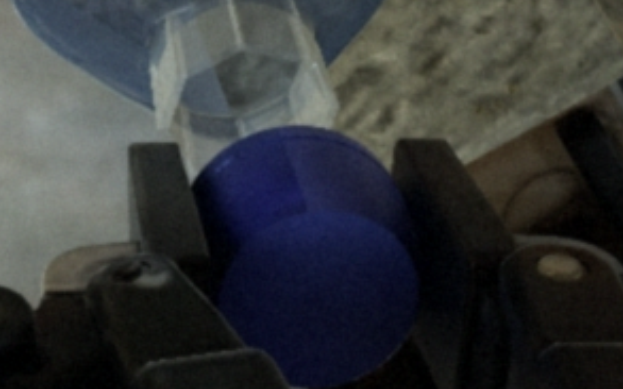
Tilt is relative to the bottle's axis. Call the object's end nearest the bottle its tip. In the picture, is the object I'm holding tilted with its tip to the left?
Yes
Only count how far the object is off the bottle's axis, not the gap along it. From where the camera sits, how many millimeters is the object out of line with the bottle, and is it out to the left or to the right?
1.8 mm, to the right
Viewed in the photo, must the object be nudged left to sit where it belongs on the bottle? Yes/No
Yes
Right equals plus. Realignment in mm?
-1.8 mm
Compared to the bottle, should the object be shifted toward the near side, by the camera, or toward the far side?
Toward the near side, 10.7 mm.
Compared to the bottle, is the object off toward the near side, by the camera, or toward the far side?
Toward the far side, 10.7 mm.
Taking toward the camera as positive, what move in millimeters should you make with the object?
10.7 mm
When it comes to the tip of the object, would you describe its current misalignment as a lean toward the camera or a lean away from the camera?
Away
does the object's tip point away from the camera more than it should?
yes
